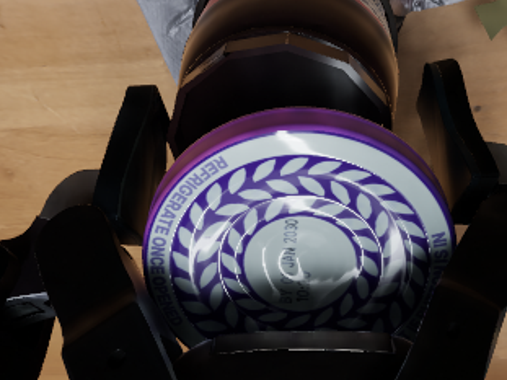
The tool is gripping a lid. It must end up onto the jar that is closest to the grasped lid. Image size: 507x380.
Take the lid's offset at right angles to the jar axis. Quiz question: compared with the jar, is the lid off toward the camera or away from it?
Away from it
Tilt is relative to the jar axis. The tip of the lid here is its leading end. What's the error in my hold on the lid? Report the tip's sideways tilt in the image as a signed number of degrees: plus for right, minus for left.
-3°
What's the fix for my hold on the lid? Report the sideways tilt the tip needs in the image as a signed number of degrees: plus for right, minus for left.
3°
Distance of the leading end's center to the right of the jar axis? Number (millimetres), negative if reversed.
7
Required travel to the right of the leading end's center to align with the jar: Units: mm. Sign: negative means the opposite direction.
-7
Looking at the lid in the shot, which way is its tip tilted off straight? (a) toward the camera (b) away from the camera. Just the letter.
b
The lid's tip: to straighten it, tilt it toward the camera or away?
Toward, by 8°.
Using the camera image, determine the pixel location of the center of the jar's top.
(279, 147)
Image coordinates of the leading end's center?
(299, 245)
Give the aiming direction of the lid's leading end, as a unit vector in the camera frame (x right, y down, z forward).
[-0.01, -0.32, 0.95]
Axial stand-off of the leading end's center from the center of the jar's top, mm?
28 mm
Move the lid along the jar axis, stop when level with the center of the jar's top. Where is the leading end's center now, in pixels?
(304, 167)
